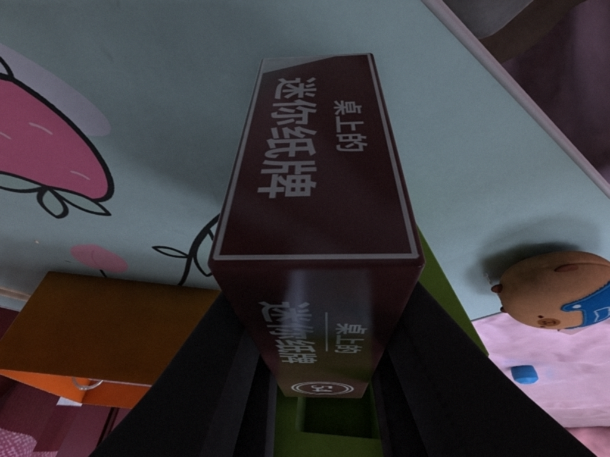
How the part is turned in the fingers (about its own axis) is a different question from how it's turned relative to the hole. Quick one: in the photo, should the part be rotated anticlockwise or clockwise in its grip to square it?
It should be rotated anticlockwise in its grip.
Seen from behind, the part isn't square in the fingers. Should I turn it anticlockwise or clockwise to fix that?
anticlockwise
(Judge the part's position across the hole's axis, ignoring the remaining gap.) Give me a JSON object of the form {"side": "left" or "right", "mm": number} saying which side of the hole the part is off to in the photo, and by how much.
{"side": "left", "mm": 6.1}
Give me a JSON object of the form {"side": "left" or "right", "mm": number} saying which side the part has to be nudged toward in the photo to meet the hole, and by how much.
{"side": "right", "mm": 6.1}
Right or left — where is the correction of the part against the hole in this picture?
Right
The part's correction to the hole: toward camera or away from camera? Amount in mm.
Toward camera, 4.2 mm.
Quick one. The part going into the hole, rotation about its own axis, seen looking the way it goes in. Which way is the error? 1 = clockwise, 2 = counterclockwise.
2
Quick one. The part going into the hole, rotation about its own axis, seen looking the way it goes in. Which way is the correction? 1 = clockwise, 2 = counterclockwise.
1
